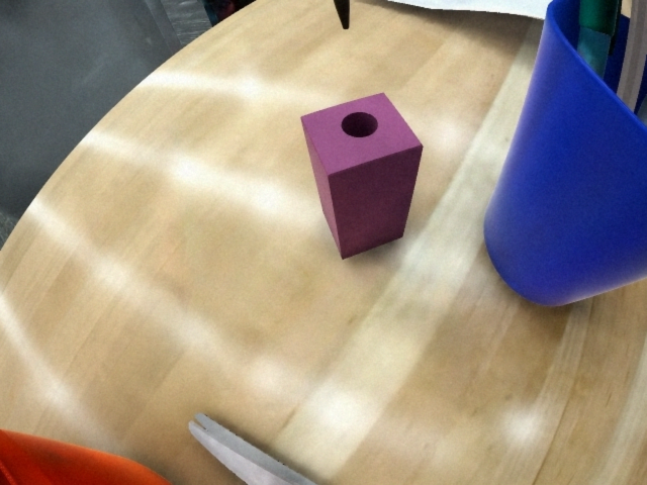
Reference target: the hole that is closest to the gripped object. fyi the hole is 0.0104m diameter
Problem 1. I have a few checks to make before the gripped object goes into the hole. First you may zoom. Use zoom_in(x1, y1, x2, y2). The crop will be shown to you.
zoom_in(270, 0, 460, 190)
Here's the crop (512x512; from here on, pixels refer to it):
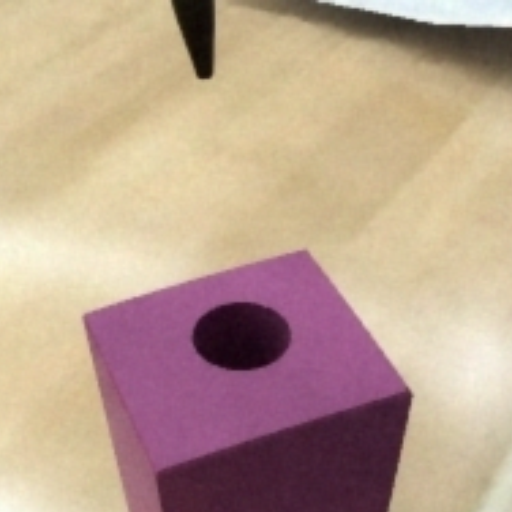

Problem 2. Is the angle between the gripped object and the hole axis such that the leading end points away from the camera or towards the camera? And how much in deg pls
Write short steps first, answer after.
If it were straight, the gripped object would be seen about 63° from end-on
It's seen about 57° from end-on
Its back end leans 63 - 57 = 6° towards the camera, so its leading end points away from the camera
So: Away, 6 degrees

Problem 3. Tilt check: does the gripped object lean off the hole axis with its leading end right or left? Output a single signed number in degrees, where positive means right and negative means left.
3

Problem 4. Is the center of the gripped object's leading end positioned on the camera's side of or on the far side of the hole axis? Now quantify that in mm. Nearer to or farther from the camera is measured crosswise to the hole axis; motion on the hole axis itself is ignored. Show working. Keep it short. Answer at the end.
Leading end at [205, 74], hole at [241, 335]
Gap along the axis ≈ 25.5 mm
Pushed straight in, it lands at [220, 271]
Its miss has a component of 63.9 px away from the camera
Scale that way ≈ 6.03 px/mm
Offset = 63.9 / 6.03 = 10.6 mm
So: Far side, 10.6 mm

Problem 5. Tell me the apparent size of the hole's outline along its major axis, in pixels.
99 px

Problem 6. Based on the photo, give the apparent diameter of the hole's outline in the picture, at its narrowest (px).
68 px

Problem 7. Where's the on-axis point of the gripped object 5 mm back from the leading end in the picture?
[198, 31]

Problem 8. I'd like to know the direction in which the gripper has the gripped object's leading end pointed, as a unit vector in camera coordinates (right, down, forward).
[0.17, 0.32, 0.93]

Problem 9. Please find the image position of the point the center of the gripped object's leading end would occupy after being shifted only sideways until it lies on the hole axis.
[230, 128]
